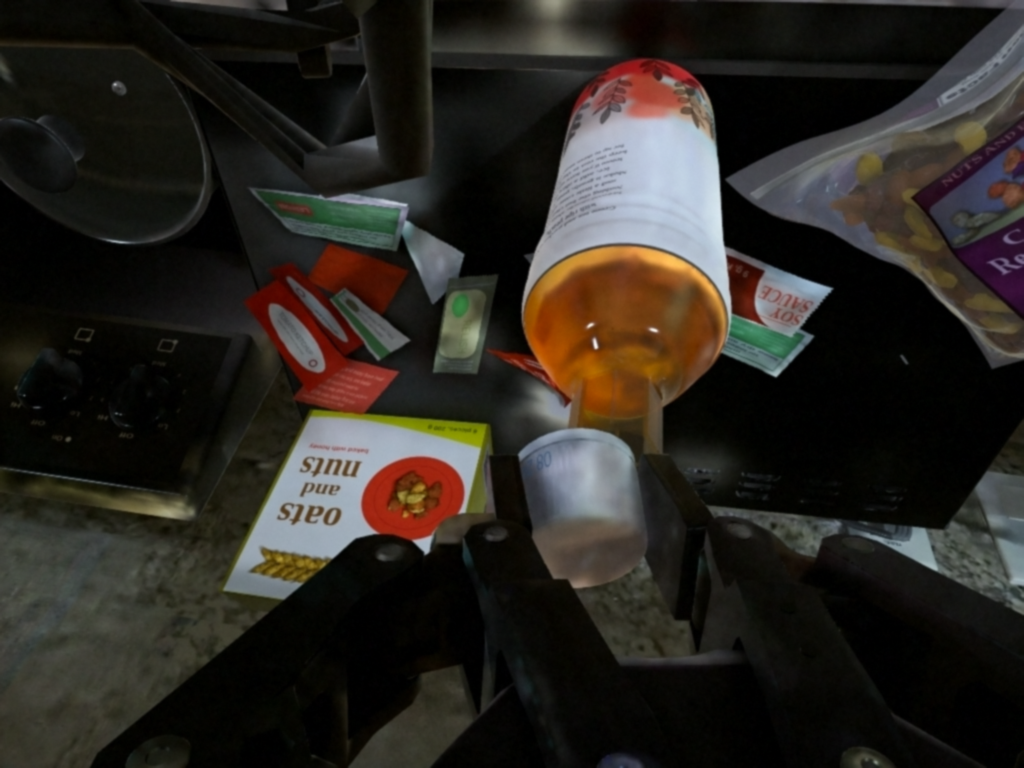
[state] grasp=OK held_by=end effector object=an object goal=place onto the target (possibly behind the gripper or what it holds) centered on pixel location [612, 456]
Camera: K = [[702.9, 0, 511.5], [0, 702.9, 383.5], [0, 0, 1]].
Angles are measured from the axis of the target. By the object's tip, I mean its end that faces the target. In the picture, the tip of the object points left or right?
left
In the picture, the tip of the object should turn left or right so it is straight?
right
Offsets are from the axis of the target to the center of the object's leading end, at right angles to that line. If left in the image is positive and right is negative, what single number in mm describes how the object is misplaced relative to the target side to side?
+10 mm
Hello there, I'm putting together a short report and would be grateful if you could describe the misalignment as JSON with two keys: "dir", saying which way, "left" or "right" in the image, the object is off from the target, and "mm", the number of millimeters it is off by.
{"dir": "left", "mm": 10}
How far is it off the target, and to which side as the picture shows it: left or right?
10 mm to the left
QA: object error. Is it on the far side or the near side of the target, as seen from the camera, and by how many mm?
Near side, 8 mm
